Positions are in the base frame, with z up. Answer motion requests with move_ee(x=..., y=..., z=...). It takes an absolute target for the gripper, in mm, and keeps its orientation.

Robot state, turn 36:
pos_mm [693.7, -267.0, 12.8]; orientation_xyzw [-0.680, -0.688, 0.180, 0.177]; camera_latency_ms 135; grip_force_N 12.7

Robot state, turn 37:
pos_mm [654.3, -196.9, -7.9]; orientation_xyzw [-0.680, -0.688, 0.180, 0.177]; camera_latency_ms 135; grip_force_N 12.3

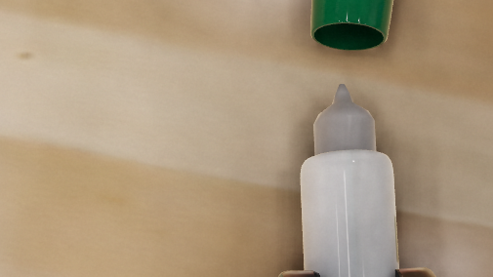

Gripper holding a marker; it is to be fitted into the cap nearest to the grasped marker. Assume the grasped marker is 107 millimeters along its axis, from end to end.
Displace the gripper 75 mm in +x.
move_ee(x=729.3, y=-196.9, z=-7.9)
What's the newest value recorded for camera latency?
135 ms
